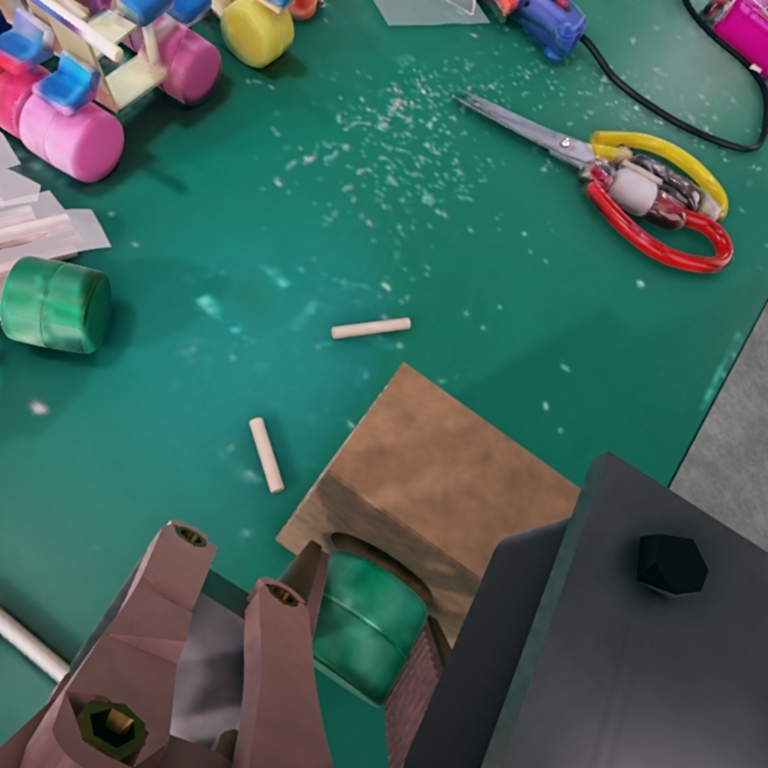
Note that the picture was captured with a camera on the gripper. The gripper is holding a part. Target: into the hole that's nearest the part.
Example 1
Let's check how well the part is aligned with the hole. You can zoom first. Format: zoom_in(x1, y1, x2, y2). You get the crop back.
zoom_in(260, 510, 480, 730)
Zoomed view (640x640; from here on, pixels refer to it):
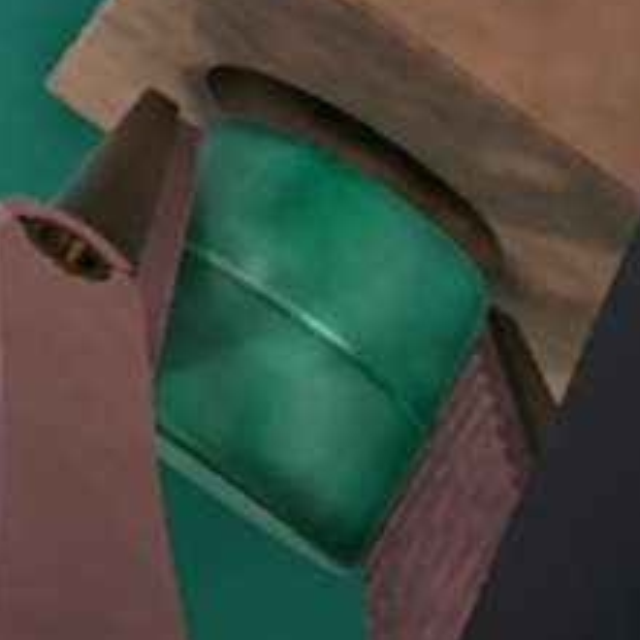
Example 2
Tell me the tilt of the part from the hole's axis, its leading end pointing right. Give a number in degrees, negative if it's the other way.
0.5
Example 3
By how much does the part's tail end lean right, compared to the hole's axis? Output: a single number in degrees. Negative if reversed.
-0.5
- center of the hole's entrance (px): (350, 168)
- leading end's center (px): (350, 206)
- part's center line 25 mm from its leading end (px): (205, 456)
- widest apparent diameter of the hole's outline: 351 px
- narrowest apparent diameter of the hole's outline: 85 px
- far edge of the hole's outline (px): (331, 202)
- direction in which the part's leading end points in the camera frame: [0.51, -0.71, 0.49]
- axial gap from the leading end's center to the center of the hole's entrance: 3.0 mm
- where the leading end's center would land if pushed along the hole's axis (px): (365, 179)
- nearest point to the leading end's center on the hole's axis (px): (334, 195)
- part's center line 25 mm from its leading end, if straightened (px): (207, 457)
